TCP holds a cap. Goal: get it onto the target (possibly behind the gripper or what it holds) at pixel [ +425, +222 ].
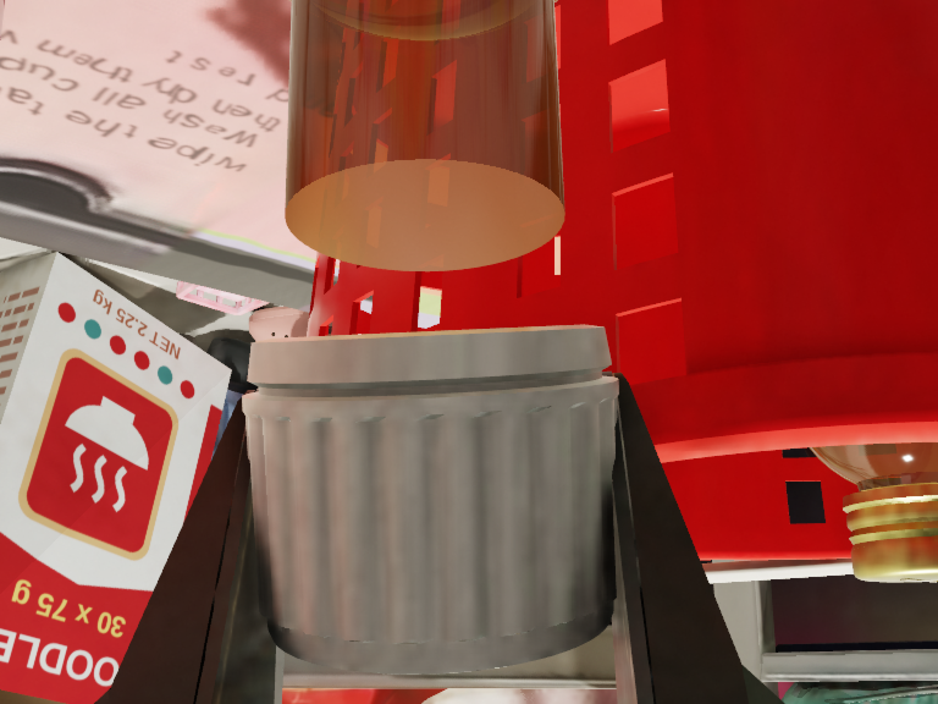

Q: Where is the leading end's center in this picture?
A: (429, 331)

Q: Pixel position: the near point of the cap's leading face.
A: (431, 331)

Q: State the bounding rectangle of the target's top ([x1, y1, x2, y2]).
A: [286, 160, 563, 270]

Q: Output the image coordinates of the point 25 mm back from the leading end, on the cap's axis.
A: (441, 614)

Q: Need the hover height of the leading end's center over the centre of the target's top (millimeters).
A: 9 mm

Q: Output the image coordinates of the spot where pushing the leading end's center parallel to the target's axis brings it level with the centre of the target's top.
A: (428, 240)

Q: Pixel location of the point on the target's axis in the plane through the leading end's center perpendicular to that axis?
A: (426, 317)

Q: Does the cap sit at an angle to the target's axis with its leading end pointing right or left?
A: Left

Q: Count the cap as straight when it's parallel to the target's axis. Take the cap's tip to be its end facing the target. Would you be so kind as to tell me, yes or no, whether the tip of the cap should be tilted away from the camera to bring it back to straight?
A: Yes

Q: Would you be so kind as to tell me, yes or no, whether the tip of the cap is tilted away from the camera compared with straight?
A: No

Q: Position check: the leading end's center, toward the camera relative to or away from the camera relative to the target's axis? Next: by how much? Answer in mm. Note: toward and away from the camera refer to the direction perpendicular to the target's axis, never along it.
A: Away, 4 mm

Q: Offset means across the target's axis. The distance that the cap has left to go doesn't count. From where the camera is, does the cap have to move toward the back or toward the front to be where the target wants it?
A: front
